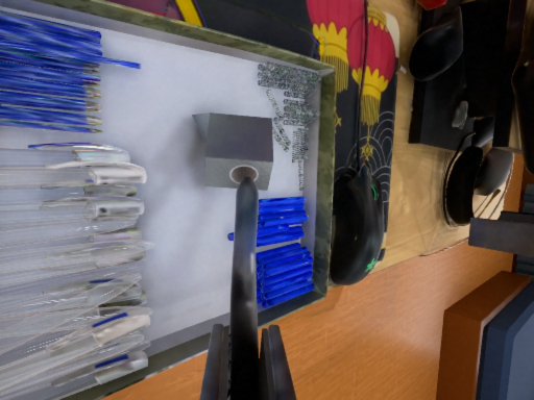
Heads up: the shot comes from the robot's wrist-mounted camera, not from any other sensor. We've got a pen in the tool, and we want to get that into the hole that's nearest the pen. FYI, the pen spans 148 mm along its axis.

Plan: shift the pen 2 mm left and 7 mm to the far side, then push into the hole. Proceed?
Not yet. Tilt the pen's tail end 6° to the far side, pivoting on its leading end. Then make that move, and push it straight in.
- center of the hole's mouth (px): [243, 175]
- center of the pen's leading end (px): [247, 179]
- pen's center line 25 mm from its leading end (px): [246, 211]
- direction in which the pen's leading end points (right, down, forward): [-0.02, -0.74, 0.67]
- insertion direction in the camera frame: [-0.02, -0.81, 0.59]
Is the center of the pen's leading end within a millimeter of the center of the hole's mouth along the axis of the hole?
no
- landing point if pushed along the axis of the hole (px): [247, 167]
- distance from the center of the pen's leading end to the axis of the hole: 7 mm
